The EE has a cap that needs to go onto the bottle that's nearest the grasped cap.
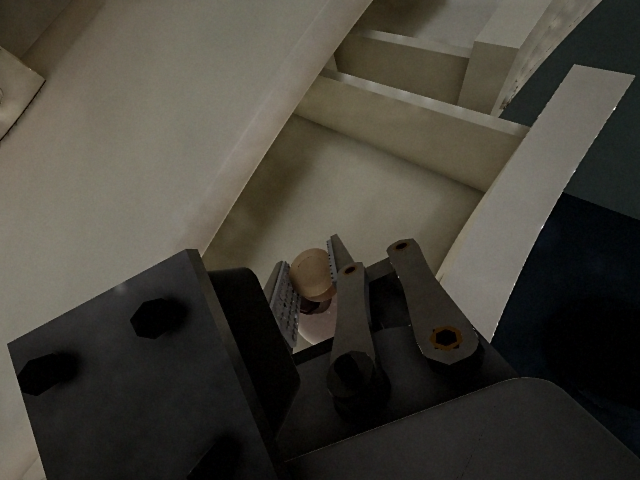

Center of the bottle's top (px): (305, 295)
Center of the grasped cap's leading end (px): (320, 278)
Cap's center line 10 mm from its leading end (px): (314, 273)
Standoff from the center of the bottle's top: 7.7 mm
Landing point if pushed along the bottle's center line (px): (323, 280)
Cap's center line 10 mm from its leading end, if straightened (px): (315, 275)
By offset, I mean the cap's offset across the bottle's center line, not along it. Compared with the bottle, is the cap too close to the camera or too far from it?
Too close
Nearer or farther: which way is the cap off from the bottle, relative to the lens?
Nearer
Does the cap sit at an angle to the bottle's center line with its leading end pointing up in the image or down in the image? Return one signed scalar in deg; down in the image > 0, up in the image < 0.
7
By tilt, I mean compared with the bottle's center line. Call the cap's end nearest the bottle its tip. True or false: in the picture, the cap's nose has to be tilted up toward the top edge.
True
